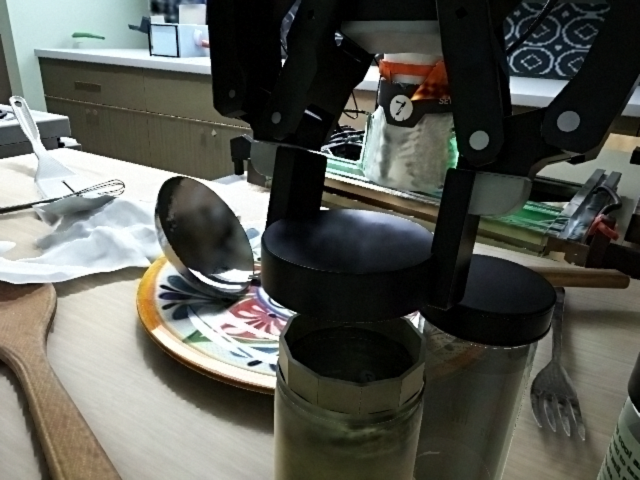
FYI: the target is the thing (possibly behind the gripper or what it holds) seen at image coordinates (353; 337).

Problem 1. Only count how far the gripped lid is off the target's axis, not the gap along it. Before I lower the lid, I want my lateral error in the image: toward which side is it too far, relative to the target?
The left.

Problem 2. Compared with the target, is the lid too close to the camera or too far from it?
Too far
